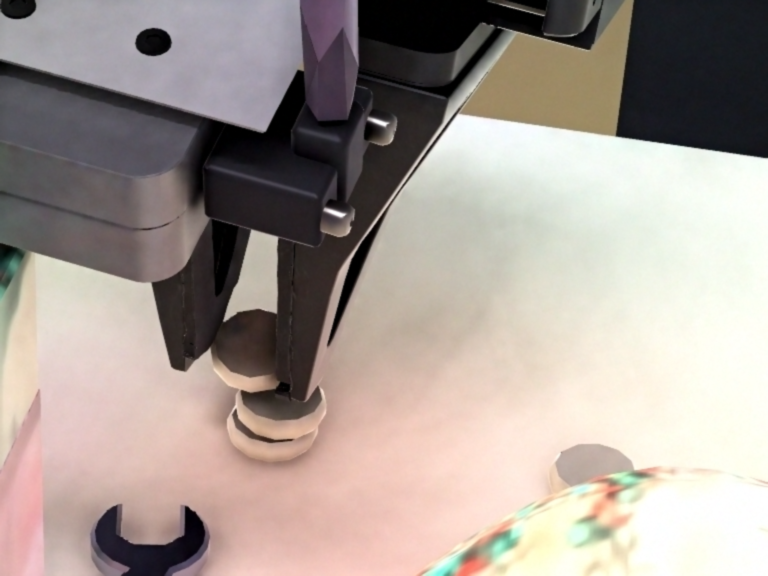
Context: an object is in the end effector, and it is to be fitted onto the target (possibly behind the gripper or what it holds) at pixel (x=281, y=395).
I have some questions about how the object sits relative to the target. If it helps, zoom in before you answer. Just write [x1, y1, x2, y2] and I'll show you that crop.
[150, 260, 400, 510]
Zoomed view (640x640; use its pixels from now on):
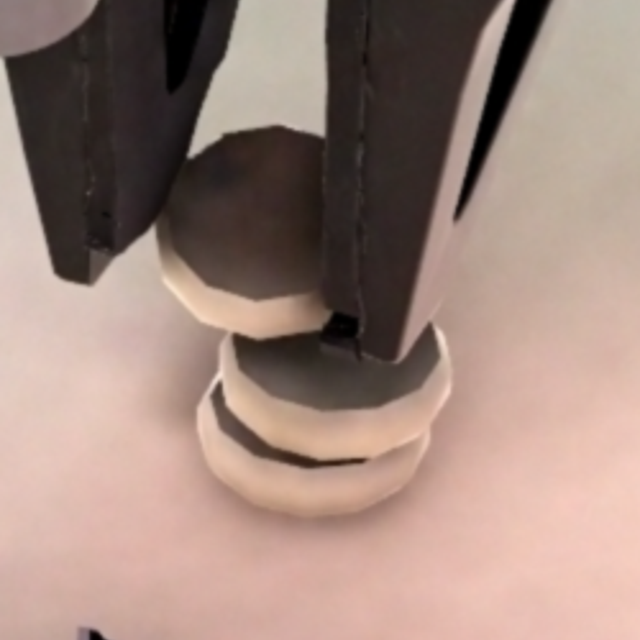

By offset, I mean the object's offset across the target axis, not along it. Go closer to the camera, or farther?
Closer.

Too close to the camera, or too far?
Too far.

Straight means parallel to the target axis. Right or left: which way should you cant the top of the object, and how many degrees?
Right, 4 degrees

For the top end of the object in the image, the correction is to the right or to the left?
right

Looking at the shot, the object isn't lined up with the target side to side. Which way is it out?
Left

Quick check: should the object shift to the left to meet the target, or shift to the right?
It should shift to the right.

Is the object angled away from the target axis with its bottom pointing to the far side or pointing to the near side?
Far side

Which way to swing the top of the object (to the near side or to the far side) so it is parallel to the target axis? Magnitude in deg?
22° to the far side
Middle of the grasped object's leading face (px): x=272, y=245
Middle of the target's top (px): x=336, y=346
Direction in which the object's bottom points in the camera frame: [0.02, 0.54, 0.84]
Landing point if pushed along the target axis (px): x=269, y=306
